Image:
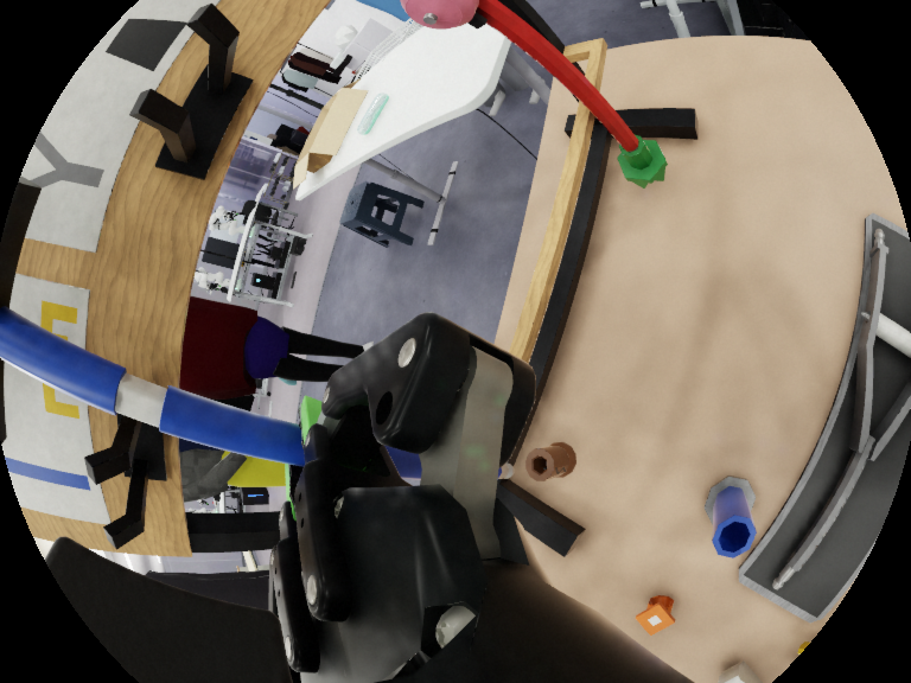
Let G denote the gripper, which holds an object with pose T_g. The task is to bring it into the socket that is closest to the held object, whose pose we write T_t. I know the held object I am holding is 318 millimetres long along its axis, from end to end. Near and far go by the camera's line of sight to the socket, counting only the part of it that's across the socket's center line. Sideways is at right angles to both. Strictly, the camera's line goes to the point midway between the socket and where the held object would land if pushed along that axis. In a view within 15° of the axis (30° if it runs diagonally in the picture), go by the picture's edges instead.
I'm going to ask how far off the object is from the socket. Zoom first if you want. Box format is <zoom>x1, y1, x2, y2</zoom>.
<zoom>450, 380, 570, 500</zoom>
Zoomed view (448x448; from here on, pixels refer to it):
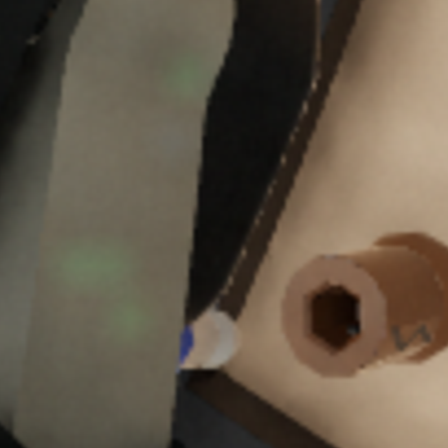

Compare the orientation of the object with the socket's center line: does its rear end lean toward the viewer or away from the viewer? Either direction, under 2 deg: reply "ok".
Toward

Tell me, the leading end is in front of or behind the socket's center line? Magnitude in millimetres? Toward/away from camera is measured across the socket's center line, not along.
Behind, 3.8 mm
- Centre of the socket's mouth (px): x=329, y=316
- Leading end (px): x=224, y=339
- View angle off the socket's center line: 31.2 deg
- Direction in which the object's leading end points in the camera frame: [0.65, 0.34, 0.68]
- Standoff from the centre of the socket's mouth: 36.0 mm
